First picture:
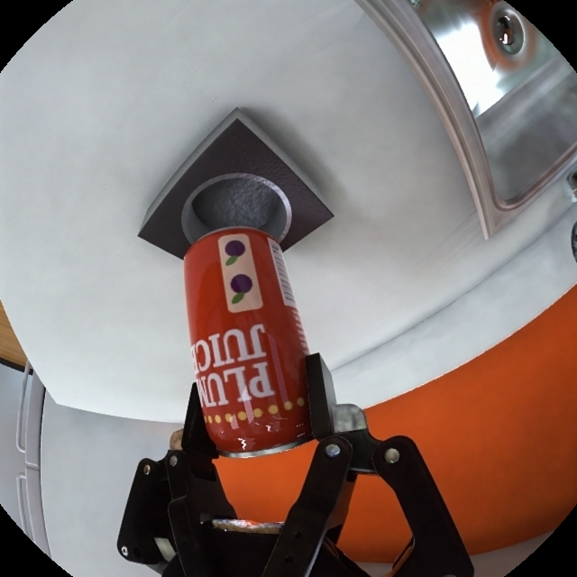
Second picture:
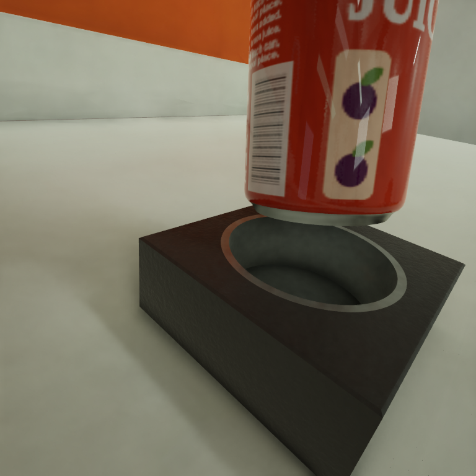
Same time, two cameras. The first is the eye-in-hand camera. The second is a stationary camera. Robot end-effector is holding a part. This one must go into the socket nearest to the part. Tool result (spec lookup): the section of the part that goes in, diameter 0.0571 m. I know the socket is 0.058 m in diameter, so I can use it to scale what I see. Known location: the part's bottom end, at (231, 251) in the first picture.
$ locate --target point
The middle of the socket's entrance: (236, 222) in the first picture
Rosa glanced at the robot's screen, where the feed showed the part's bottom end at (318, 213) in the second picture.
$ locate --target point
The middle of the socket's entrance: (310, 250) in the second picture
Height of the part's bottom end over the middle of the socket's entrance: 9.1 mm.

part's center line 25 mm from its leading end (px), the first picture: (237, 290)
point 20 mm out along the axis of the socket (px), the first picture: (238, 246)
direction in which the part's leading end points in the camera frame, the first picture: [-0.24, -0.90, 0.37]
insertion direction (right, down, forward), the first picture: [-0.18, -0.79, 0.59]
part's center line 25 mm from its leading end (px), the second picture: (324, 144)
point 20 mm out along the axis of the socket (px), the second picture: (325, 197)
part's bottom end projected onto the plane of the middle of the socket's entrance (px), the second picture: (312, 234)
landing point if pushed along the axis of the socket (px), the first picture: (230, 241)

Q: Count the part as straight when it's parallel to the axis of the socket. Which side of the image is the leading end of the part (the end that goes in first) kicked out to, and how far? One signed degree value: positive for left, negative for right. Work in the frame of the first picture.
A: 6°

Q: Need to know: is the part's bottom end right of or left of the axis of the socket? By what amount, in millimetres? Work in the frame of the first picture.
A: 3.9 mm left

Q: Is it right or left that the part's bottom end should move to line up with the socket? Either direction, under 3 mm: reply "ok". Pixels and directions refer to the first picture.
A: right

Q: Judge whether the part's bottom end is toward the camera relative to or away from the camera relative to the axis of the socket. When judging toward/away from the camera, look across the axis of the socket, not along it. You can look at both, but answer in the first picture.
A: away

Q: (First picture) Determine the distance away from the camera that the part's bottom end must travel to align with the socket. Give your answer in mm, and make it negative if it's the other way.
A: -14.0

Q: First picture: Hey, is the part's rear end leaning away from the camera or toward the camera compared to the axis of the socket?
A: away
